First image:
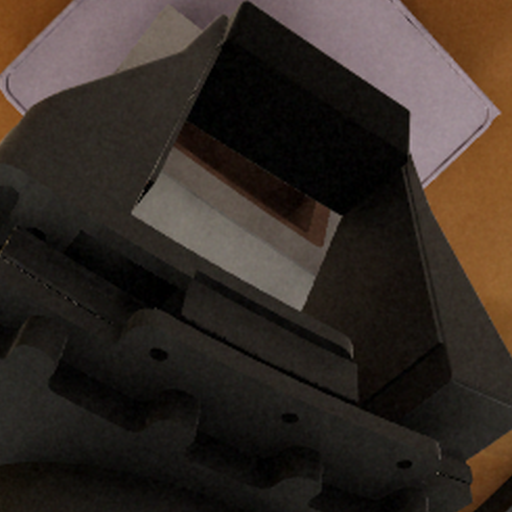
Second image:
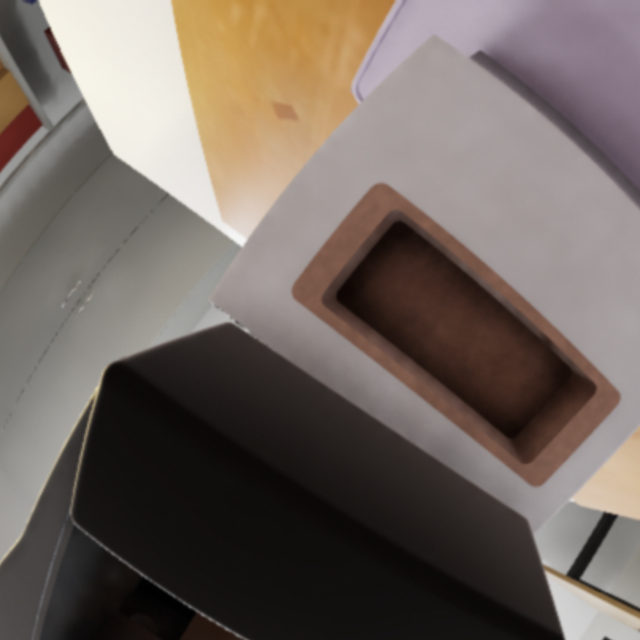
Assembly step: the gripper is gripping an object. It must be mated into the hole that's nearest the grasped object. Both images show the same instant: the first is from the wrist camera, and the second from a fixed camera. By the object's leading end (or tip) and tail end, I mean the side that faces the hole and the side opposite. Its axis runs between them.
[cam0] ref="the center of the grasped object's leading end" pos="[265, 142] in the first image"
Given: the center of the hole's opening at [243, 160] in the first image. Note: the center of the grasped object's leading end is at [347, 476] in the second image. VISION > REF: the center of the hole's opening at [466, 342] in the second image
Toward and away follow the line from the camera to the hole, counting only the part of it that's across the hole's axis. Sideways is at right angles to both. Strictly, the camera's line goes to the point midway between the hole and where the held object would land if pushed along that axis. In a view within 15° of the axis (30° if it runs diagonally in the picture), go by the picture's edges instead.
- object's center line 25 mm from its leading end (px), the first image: [325, 81]

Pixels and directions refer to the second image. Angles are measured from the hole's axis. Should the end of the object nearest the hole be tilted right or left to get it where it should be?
left

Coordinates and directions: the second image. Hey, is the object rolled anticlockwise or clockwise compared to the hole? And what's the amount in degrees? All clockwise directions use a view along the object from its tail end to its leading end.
anticlockwise, 4 deg

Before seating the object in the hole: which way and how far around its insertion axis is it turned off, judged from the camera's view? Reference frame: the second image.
counterclockwise 4°
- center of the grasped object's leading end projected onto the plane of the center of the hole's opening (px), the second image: [366, 417]
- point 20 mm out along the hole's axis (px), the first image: [283, 120]

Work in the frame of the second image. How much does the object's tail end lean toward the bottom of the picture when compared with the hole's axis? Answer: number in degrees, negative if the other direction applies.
1

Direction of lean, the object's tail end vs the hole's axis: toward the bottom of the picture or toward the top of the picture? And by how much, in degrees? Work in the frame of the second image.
down, 1 deg
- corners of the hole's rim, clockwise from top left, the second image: [394, 206], [600, 388], [526, 467], [317, 300]
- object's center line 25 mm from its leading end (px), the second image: [299, 595]
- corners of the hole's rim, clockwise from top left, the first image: [182, 86], [319, 186], [308, 234], [157, 127]
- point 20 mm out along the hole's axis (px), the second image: [480, 361]
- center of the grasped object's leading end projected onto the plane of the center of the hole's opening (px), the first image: [207, 200]

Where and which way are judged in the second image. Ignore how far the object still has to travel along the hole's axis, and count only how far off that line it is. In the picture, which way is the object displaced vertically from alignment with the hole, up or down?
Down

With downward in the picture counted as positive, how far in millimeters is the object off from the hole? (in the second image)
+14 mm

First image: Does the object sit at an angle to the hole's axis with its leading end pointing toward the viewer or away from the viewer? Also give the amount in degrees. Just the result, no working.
away, 3 deg

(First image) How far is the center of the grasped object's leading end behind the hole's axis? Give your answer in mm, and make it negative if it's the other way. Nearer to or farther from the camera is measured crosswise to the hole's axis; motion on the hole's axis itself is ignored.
-24

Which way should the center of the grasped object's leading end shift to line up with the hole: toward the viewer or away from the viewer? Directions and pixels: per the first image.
away
